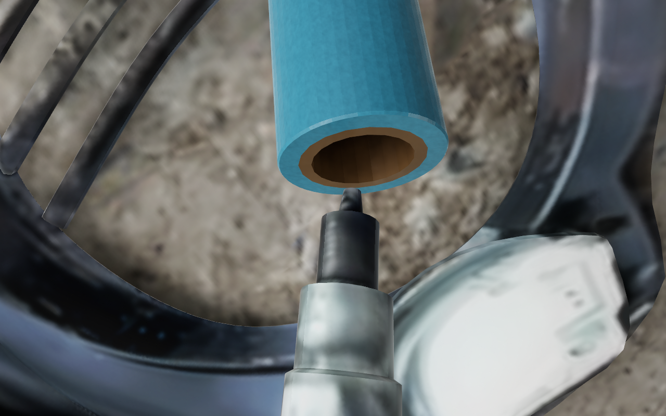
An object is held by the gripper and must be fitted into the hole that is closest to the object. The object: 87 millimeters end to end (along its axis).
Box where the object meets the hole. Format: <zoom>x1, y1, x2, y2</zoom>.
<zoom>190, 46, 560, 416</zoom>
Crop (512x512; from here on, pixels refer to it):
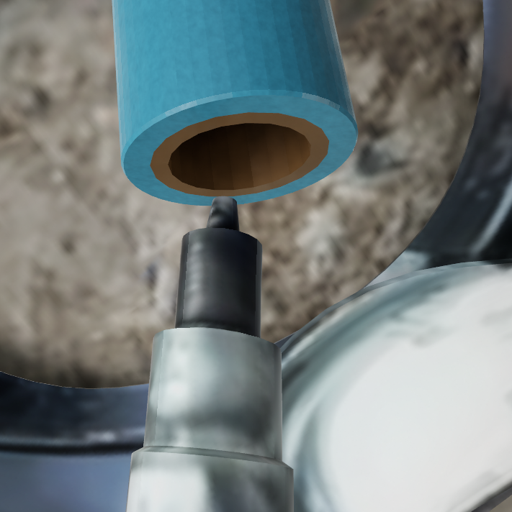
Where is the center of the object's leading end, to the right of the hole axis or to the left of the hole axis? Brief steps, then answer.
Leading end at [224, 201], hole at [239, 160]
Gap along the axis ≈ 5.5 mm
Pushed straight in, it lands at [220, 170]
Its miss has a component of 19.7 px to the left
Scale that way ≈ 6.21 px/mm
Offset = 19.7 / 6.21 = 3.2 mm
Answer: Left
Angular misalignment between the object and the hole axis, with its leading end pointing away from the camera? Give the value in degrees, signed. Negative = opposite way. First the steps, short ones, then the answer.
If it were straight, the object would be seen about 67° from end-on
It's seen about 62° from end-on
Its rear end leans 67 - 62 = 5° nearer to the camera, so its leading end points further from the camera
Answer: 5
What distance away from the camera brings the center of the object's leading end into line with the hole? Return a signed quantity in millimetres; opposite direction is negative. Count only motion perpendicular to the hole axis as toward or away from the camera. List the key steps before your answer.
Leading end at [224, 201], hole at [239, 160]
Gap along the axis ≈ 5.5 mm
Pushed straight in, it lands at [220, 170]
Its miss has a component of 7.9 px further from the camera
Scale that way ≈ 2.74 px/mm
Offset = 7.9 / 2.74 = 2.9 mm
Answer: -2.9
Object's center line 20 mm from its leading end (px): [219, 322]
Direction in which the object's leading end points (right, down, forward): [0.06, -0.90, 0.43]
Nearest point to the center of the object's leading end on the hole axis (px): [243, 191]
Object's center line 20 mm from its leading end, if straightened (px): [239, 324]
